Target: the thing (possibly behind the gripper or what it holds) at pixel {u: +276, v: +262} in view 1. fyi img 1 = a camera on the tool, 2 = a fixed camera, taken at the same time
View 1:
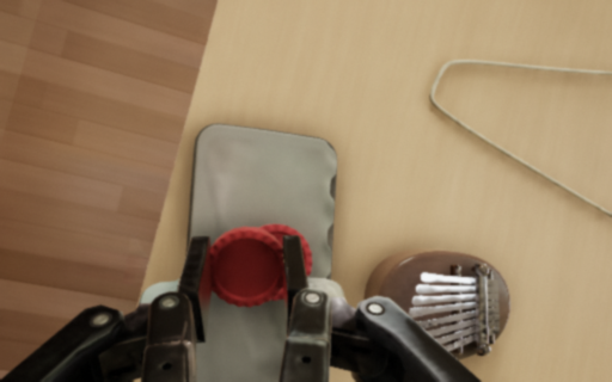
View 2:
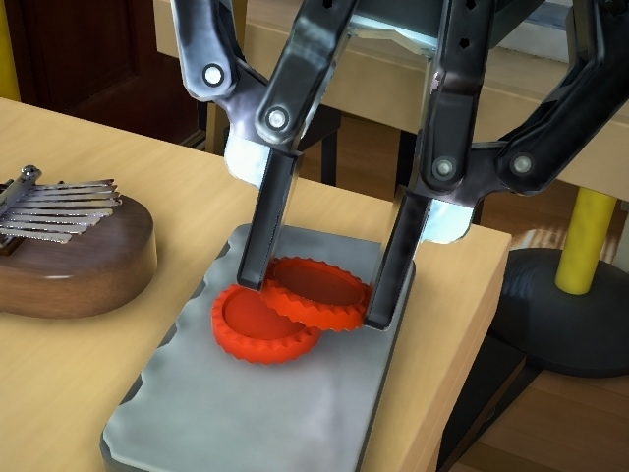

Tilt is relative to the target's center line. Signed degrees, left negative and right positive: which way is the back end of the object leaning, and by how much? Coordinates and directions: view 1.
-11°
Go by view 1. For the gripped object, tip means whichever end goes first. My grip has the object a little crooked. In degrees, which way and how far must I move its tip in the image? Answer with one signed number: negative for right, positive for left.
11°
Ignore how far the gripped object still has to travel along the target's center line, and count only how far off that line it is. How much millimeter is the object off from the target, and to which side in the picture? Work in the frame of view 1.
13.1 mm to the left
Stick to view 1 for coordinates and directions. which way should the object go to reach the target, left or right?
right
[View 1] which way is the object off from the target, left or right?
left
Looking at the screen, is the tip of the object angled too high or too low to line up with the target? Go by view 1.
Too high
